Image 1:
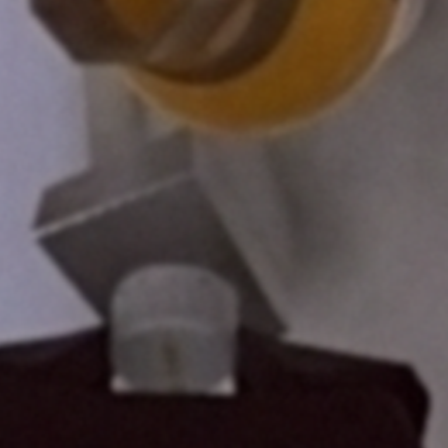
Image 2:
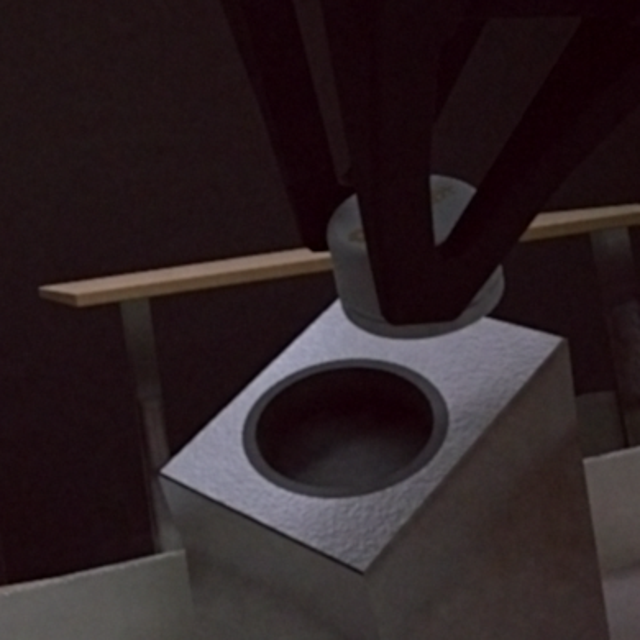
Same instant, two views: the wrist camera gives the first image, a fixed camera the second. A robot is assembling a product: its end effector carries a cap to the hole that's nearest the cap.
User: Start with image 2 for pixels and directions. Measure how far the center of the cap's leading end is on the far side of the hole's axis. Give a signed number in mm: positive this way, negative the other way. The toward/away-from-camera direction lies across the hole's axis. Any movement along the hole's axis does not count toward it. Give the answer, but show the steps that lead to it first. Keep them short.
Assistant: Image 2: leading end at (420, 292), hole at (341, 423)
Image 1: leading end at (174, 306), hole at (178, 303)
Let g be the gap along the axis, d the offset away from image 2's camera, and s the offset to the right in image 2
s ≈ 20.7 mm
In image 2 it looks 22.3 mm out along the axis: 0.74 g + 0.67 d - 0.04 s = 22.3
In image 1 it looks -1.0 mm across the axis (right is positive): -0.92 d + 0.39 s = -1.0
Solving: g = 22.3 mm, d = 9.9 mm
=> 9.9
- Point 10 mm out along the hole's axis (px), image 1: (178, 327)
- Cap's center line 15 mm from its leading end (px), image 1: (173, 350)
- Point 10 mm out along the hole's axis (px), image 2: (332, 387)
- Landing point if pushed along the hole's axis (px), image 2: (436, 376)
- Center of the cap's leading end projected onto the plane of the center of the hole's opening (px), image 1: (174, 249)
